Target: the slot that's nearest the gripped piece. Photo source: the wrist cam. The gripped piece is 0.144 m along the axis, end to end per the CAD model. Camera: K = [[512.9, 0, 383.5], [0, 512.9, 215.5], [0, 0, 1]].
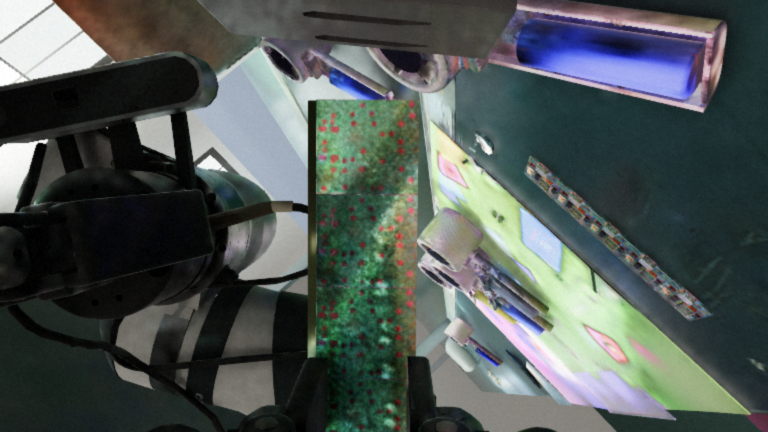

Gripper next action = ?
Tilt the gripped piece's rear end 6° left, pivoting on its leading end. Shift the gripped piece 3 mm to the far side. Then guide it straight in.
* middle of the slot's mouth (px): (370, 42)
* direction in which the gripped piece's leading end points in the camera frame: [0.01, -1.00, -0.06]
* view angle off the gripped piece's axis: 81°
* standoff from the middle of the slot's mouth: 18 mm
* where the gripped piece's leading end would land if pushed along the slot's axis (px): (369, 39)
